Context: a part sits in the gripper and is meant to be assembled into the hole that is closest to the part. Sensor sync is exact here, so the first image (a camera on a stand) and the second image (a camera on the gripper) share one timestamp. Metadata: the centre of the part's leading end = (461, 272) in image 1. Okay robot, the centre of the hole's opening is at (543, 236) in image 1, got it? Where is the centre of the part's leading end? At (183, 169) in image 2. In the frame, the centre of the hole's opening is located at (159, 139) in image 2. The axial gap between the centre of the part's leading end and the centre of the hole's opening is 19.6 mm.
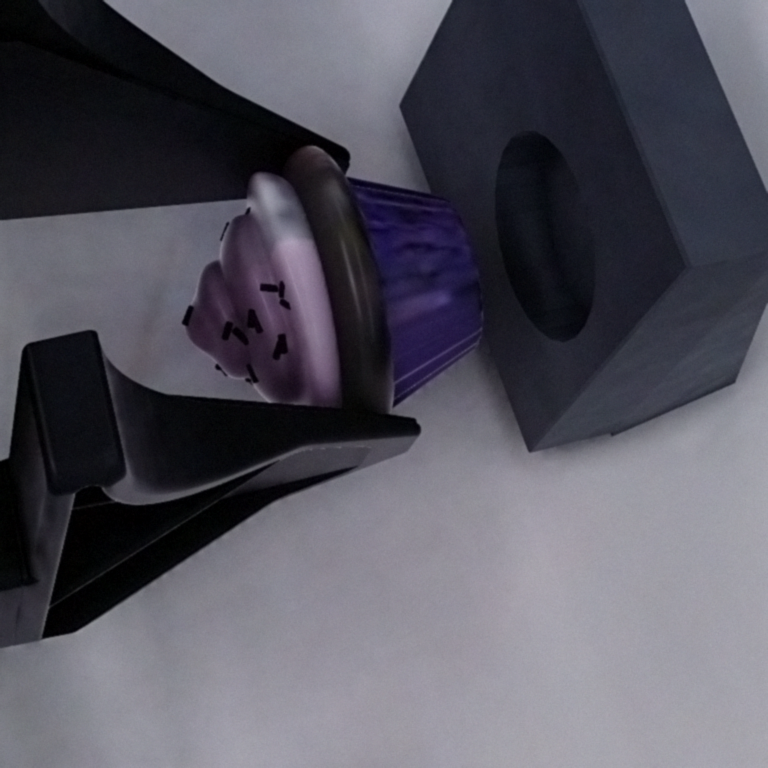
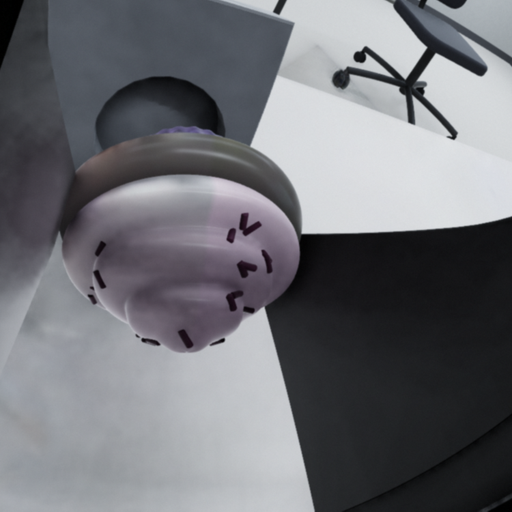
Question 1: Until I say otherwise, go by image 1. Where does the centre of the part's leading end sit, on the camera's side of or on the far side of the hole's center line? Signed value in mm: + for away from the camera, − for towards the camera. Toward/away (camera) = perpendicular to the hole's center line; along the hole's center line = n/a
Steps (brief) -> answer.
Image 1: leading end at (461, 272), hole at (543, 236)
Image 2: leading end at (183, 169), hole at (159, 139)
Let g be the gap along the axis, d the offset away from image 1's camera, and s the offset downward in image 1
s ≈ 3.4 mm
In image 1 it looks 16.2 mm out along the axis: 0.9 g + 0.43 d = 16.2
In image 2 it looks 4.8 mm across the axis (right is positive): -0.73 d + 0.69 s = 4.8
Solving: g = 19.6 mm, d = -3.4 mm
Answer: -3.4

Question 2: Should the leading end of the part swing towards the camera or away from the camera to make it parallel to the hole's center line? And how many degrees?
10° away

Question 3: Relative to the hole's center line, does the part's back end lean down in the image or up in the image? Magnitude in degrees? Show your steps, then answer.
Leading end at (461, 272)
50 mm back along its center line: (201, 327)
If it were straight, that would be at (210, 324)
The difference has a component of 1.6 px down in the image
At about 5.52 px/mm, that's 1.6 / 5.52 = 0.3 mm
Its back end leans asin(0.3 / 50) = 0° that way
Answer: 0°
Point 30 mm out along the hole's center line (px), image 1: (400, 266)
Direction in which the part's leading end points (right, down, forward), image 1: [0.96, -0.21, 0.18]
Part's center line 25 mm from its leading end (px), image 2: (185, 239)
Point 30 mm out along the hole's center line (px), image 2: (169, 194)
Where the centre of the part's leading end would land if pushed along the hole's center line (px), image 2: (175, 137)
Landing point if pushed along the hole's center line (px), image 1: (554, 252)

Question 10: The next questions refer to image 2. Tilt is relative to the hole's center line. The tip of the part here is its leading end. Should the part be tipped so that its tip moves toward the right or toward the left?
Its tip should move toward the left.

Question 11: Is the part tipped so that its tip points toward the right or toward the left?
Its tip points toward the right.
